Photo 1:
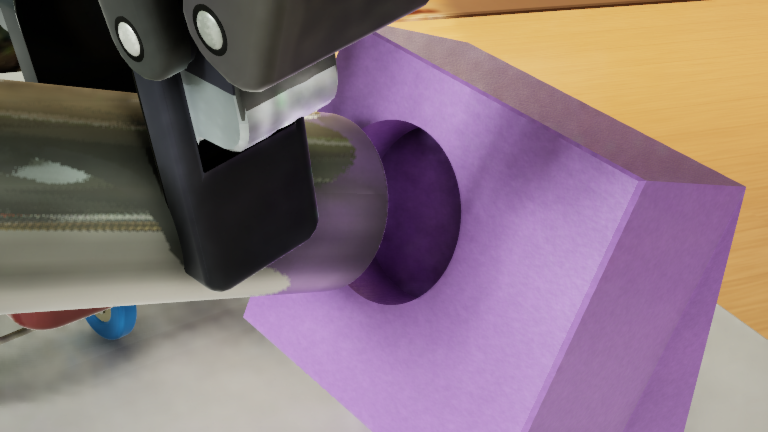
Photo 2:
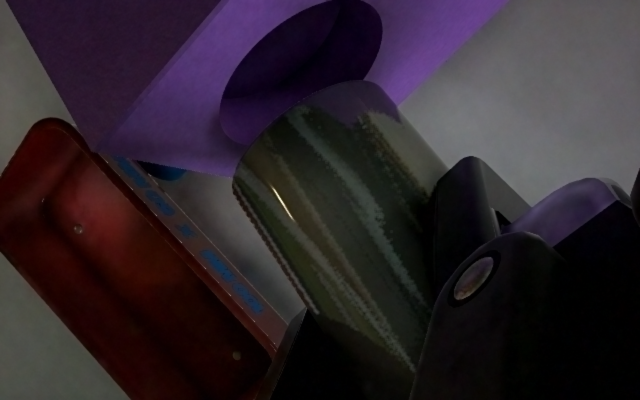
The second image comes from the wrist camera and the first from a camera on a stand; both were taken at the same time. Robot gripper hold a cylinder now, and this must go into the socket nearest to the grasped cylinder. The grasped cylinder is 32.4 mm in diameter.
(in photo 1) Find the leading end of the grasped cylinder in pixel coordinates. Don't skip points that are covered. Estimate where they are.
(324, 202)
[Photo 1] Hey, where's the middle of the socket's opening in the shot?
(387, 212)
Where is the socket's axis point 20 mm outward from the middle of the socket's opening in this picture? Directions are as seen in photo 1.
(309, 211)
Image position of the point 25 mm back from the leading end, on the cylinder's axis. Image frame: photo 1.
(216, 200)
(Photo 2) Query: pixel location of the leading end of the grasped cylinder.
(309, 145)
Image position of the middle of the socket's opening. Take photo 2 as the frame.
(304, 79)
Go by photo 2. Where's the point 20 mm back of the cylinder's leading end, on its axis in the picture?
(374, 232)
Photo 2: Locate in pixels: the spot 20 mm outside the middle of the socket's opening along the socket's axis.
(369, 161)
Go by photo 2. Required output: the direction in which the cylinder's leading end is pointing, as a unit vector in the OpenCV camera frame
[-0.55, -0.76, 0.35]
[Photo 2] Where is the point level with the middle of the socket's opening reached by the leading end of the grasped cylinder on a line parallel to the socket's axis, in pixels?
(282, 109)
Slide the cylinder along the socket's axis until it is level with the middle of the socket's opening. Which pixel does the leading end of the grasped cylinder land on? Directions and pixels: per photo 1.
(359, 202)
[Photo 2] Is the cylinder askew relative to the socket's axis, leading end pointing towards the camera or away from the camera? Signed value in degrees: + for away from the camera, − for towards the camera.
0
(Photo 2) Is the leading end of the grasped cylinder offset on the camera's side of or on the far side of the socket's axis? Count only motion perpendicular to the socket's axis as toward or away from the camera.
far side
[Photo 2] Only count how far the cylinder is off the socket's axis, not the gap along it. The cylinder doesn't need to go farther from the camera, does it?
No, it doesn't.
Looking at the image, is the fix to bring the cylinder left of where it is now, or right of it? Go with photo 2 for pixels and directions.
The fix is to bring it right.
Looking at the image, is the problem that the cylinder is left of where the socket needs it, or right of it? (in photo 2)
It's left of it.
